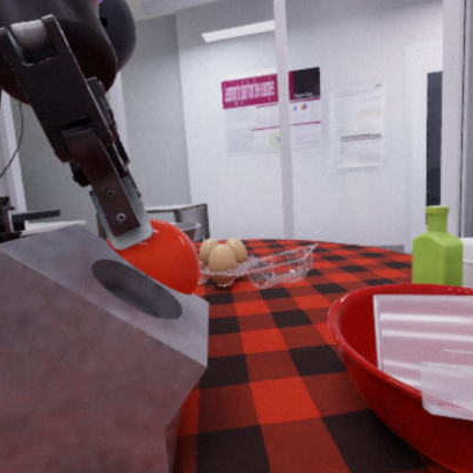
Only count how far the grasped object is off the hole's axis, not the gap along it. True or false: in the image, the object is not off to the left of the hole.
False
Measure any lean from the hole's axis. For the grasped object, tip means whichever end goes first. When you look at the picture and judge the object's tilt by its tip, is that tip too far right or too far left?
The tip is too far left.
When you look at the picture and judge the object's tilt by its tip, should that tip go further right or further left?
The tip should go further right.
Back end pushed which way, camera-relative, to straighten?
Toward the camera.
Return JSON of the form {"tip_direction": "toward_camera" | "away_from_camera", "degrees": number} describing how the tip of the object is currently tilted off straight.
{"tip_direction": "toward_camera", "degrees": 8}
